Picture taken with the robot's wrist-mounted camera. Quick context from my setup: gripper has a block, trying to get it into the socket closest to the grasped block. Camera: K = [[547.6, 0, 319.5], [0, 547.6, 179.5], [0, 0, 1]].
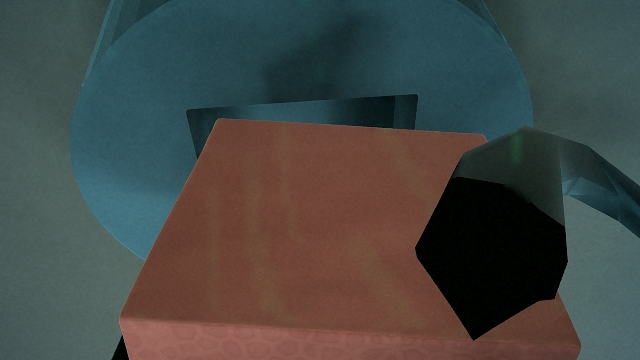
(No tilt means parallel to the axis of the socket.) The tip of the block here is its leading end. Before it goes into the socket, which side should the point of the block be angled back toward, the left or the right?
It should be angled back toward the left.

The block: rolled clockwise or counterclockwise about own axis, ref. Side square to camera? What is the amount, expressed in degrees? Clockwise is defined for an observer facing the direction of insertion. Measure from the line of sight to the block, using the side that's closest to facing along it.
Clockwise, 1.4°

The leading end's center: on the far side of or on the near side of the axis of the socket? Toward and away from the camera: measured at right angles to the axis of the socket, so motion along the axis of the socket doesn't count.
Near side

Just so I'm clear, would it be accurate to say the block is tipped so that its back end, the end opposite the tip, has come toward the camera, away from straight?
Yes

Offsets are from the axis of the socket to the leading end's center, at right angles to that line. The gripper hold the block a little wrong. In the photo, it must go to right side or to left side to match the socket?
Left side

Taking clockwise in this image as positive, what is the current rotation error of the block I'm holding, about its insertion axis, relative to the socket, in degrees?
+2.7°

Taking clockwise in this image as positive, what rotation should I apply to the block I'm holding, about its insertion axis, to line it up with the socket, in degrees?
-2.7°
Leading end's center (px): (345, 231)
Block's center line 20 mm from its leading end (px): (343, 287)
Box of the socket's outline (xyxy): [184, 92, 422, 249]
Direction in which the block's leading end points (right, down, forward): [0.06, -0.54, 0.84]
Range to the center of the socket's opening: 16.4 cm
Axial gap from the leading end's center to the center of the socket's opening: 28.0 mm
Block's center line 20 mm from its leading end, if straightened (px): (355, 301)
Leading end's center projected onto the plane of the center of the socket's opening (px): (333, 153)
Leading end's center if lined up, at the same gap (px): (316, 258)
